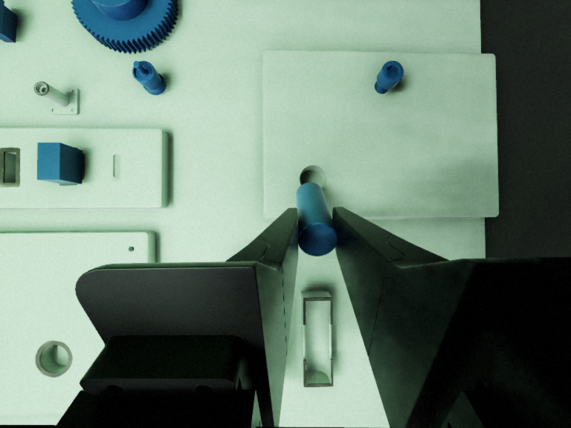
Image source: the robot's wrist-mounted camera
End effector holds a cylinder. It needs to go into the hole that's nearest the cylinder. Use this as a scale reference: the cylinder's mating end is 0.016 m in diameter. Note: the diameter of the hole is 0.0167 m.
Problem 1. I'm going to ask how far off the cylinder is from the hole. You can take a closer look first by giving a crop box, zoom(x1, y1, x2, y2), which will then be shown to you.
zoom(240, 110, 410, 280)
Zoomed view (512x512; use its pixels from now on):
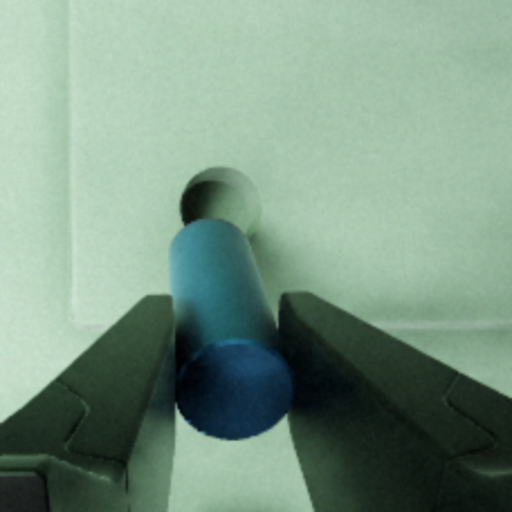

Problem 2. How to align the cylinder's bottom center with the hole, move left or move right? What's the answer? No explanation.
Right

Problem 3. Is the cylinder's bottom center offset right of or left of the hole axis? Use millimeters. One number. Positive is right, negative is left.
-4

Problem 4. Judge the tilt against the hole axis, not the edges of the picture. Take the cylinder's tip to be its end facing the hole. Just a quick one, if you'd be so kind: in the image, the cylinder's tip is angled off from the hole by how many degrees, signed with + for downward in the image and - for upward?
-27°

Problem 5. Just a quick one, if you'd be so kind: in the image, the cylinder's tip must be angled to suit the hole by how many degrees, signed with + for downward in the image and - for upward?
+27°

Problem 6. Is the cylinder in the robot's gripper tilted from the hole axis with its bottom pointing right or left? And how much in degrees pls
Right, 3°

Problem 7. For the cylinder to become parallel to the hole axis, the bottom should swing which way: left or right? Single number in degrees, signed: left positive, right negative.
3

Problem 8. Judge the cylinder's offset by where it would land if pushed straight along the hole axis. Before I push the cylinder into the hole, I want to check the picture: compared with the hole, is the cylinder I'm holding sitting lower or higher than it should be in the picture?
lower

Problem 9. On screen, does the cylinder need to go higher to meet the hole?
Yes
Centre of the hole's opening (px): (221, 207)
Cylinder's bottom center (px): (209, 256)
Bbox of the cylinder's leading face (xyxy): [168, 217, 250, 293]
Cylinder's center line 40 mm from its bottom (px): (228, 357)
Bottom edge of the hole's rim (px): (221, 248)
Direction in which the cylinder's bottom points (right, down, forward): [0.02, -0.44, 0.90]
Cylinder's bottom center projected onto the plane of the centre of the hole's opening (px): (204, 260)
